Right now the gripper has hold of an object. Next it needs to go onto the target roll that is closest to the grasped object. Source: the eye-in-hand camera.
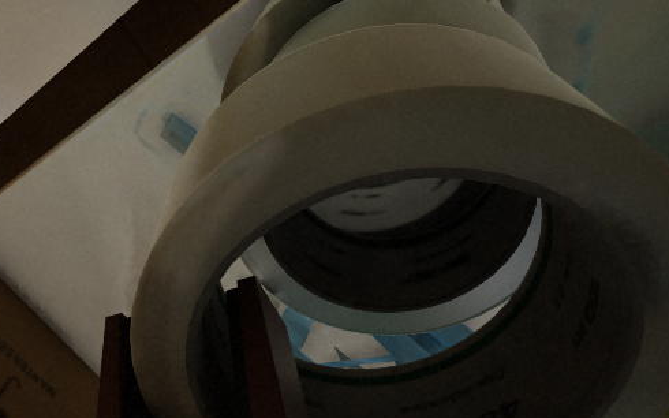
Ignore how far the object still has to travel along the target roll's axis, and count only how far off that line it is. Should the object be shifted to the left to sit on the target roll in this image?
No
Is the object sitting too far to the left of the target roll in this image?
Yes
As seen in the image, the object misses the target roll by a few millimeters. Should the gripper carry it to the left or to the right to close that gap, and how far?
To the right, 3.9 mm
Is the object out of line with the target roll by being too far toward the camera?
Yes
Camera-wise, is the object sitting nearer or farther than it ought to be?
nearer
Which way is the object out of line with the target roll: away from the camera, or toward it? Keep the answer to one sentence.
It is out of line toward the camera.
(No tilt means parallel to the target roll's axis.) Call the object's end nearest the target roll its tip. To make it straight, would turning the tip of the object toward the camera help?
Yes
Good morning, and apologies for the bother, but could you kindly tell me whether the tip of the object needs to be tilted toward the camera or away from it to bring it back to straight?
Toward
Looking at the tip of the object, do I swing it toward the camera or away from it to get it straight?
Toward
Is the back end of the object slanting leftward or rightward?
It slants rightward.
